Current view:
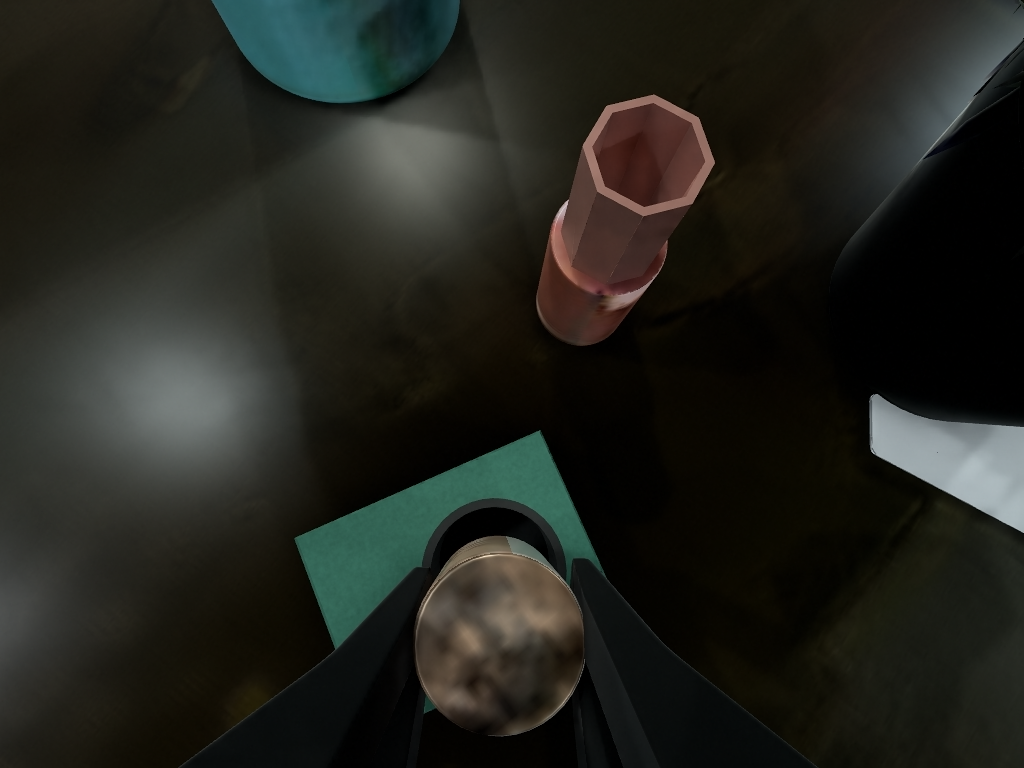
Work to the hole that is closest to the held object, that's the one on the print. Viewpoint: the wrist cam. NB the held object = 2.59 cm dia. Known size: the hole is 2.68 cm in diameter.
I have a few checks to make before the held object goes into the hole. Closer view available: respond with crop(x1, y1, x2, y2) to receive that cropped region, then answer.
crop(340, 408, 700, 768)
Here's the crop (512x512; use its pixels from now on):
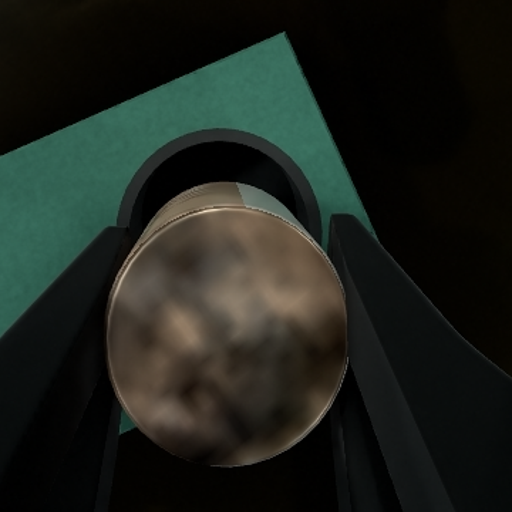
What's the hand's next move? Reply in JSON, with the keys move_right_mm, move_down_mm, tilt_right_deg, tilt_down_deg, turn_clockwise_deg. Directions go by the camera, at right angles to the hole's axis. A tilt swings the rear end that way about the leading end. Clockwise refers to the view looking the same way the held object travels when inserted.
{"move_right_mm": -0.7, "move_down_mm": -5.3, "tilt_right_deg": 0, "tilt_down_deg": 1, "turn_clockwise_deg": 0}
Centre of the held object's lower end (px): [223, 273]
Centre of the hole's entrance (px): [219, 233]
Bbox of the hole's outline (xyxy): [128, 141, 308, 328]
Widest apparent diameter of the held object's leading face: 188 px
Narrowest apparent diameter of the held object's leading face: 178 px
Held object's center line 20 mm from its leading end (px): [225, 301]
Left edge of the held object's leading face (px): [133, 274]
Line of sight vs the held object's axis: 9.4°
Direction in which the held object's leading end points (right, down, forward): [-0.04, 0.18, 0.98]
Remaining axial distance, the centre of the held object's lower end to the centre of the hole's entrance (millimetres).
Unclear when looking along the axis: probably 1 to 15 mm. A side view would help.
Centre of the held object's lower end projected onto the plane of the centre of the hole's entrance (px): [223, 270]
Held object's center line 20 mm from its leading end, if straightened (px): [224, 303]
